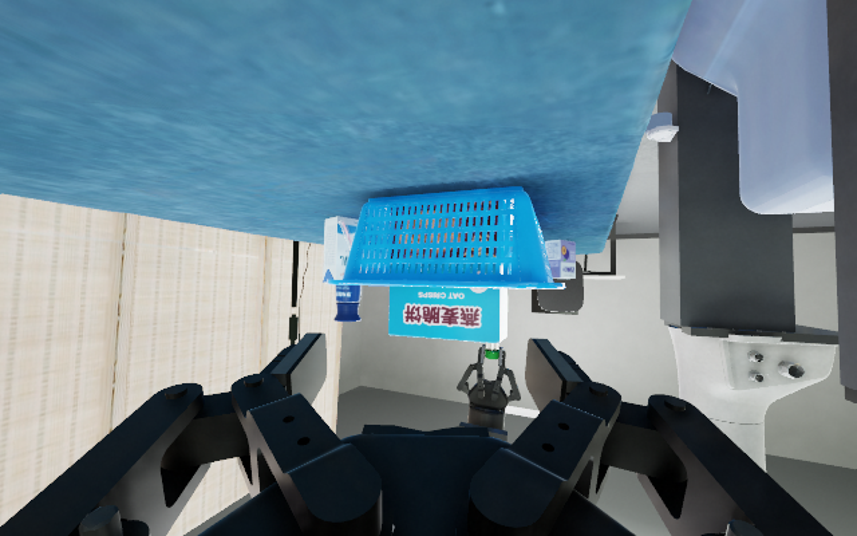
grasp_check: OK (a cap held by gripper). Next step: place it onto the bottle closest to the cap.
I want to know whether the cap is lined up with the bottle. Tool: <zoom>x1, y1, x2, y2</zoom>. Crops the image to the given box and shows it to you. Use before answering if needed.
<zoom>410, 250, 550, 390</zoom>
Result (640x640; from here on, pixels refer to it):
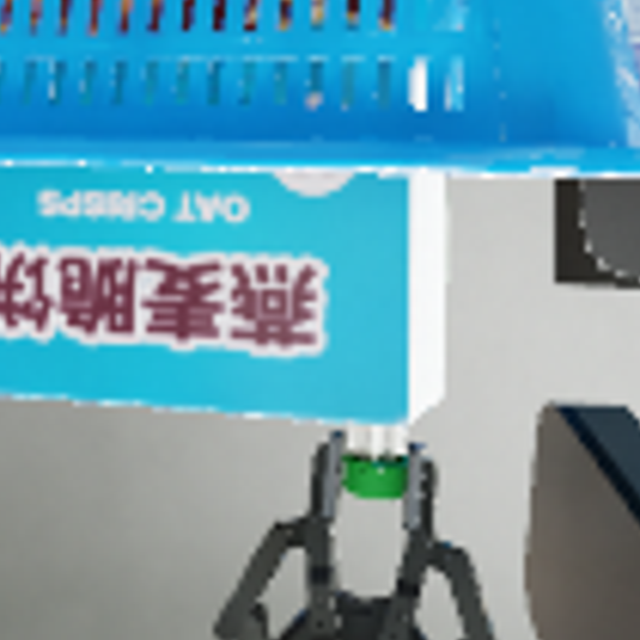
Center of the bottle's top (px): (375, 452)
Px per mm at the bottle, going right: 2.2
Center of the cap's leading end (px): (376, 455)
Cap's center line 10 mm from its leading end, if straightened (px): (376, 477)
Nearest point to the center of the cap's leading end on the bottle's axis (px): (375, 456)
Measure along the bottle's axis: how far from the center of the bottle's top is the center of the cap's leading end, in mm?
Unclear from this far: about 0 to 22 mm. A closer look would help.
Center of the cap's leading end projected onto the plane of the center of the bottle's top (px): (376, 451)
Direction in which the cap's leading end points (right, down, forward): [0.06, -1.00, -0.05]
